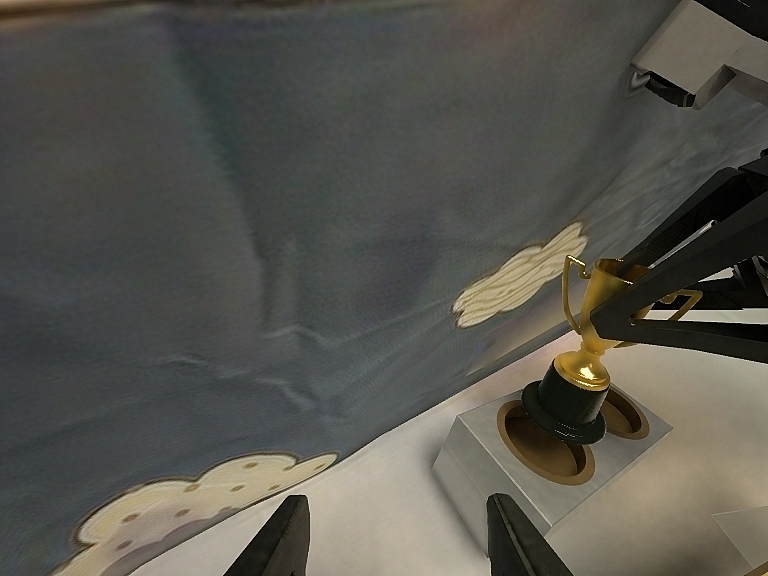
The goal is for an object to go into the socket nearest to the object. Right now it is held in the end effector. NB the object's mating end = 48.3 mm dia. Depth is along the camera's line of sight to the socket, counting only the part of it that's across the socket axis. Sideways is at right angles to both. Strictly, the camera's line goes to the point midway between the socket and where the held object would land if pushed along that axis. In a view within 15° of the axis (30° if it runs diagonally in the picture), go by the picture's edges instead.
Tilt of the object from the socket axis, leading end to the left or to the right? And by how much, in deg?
right, 5°

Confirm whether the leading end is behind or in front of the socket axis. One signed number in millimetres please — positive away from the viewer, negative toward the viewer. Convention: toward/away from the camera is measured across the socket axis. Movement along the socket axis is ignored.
-1.2

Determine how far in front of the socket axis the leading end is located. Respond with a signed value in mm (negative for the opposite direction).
+1.2
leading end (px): [561, 410]
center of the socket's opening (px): [544, 437]
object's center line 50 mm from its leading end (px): [593, 346]
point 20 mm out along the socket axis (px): [557, 417]
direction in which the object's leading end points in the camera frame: [-0.10, 0.87, 0.48]
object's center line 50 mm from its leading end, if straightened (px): [603, 347]
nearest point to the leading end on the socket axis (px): [562, 410]
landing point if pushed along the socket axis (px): [543, 438]
